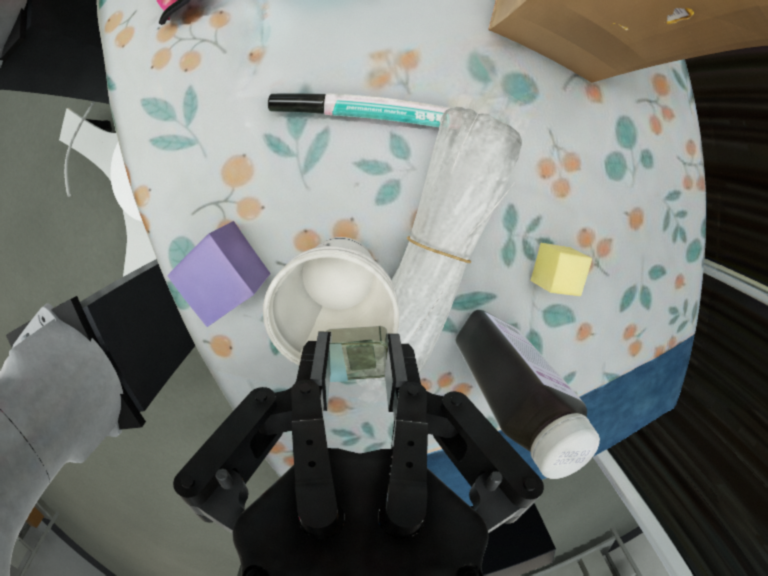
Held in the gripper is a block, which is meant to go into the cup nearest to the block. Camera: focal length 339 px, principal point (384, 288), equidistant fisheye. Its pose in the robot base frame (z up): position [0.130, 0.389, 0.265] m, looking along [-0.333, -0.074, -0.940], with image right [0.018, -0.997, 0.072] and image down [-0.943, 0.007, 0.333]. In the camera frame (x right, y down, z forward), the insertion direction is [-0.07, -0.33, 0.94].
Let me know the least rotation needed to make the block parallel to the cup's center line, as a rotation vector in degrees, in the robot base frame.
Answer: [1, 10, 0]
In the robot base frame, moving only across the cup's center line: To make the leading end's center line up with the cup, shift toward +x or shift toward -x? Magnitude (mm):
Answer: +x, 13.5 mm
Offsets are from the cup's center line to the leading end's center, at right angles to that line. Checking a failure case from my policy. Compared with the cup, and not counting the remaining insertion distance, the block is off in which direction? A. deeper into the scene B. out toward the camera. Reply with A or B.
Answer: A
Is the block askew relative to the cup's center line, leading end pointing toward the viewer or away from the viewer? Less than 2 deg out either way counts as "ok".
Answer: Toward
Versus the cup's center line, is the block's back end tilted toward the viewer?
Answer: No
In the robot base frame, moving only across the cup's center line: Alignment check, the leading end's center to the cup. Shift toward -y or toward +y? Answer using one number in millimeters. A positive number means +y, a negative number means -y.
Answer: 14.7
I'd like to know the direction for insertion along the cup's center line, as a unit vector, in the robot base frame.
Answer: [0.00, 0.00, -1.00]
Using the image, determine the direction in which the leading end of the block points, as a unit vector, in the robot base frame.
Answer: [0.17, -0.02, -0.99]
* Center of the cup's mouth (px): (330, 320)
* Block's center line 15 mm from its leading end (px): (357, 363)
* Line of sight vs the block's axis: 39 deg
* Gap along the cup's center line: 4.4 mm
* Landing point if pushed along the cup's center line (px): (357, 341)
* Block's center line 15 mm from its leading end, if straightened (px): (357, 359)
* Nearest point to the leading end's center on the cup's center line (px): (330, 323)
